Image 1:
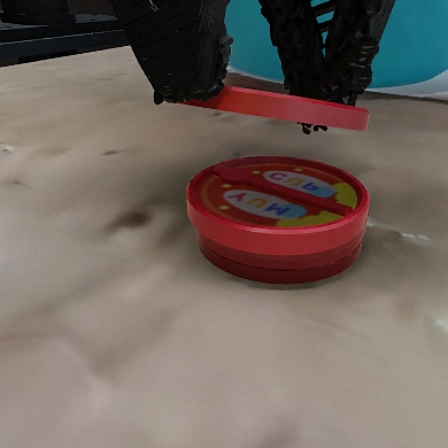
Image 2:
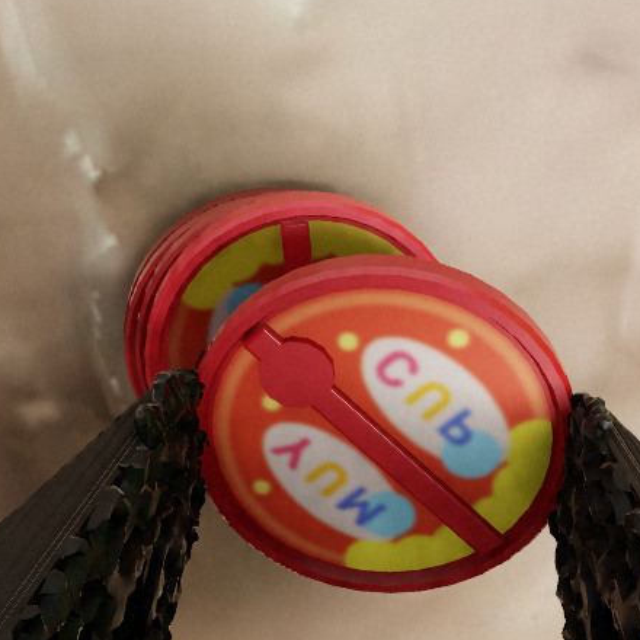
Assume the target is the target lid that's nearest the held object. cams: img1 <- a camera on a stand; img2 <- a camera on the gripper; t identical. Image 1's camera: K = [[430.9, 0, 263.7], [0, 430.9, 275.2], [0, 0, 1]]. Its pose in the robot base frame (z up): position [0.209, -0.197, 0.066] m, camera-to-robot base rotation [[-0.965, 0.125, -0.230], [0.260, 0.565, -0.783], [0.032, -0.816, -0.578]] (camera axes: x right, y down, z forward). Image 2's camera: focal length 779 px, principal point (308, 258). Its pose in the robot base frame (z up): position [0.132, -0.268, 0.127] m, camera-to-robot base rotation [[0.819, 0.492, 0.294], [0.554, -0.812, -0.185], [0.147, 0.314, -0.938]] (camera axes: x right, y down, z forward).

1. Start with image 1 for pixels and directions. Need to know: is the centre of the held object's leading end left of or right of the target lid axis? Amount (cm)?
Left, 0.49 cm
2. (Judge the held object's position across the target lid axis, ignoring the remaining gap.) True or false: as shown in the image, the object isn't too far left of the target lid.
False
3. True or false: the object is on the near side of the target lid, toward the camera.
True
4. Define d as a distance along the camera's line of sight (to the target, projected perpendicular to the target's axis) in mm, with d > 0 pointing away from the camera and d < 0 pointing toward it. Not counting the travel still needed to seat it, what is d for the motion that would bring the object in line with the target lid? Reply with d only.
4.3
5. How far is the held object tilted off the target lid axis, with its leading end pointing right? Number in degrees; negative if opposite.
-6
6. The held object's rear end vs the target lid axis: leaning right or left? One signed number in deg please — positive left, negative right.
-6
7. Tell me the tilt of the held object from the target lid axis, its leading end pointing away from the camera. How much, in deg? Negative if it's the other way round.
-14
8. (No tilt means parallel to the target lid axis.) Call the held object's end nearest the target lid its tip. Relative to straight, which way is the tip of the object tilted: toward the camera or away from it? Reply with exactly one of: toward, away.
toward
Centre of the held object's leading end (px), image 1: (261, 114)
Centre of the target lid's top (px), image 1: (278, 186)
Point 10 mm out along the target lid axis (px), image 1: (280, 151)
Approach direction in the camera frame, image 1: [-0.03, 0.82, 0.58]
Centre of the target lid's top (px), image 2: (308, 357)
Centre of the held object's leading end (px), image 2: (378, 428)
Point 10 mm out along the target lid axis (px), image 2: (318, 387)
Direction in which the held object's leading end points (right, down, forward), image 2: [0.11, -0.39, 0.92]
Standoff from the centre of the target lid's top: 2.01 cm
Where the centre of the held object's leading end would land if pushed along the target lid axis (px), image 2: (348, 361)
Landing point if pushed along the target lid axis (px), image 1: (259, 192)
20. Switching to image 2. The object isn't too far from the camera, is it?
Yes, it is.
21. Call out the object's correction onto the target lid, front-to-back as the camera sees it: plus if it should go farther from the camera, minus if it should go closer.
-3.2 mm
